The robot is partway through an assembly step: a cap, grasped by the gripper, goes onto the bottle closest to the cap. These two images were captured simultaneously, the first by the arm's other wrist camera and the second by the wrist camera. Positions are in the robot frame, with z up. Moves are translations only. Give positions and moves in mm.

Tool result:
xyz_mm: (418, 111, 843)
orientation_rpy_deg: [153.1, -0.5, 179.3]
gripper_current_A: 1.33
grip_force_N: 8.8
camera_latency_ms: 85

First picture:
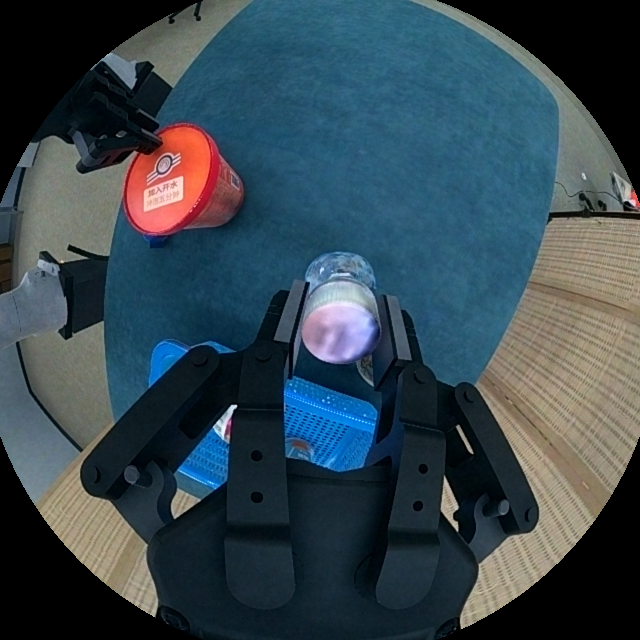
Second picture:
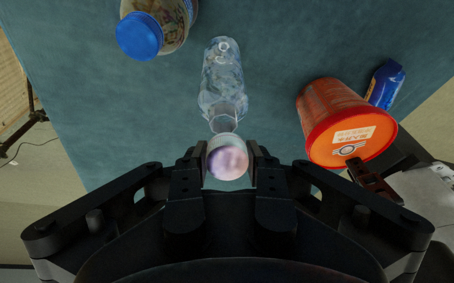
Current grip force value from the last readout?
8.8 N
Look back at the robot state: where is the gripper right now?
(418, 111, 843)
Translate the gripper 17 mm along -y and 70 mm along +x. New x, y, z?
(488, 94, 843)
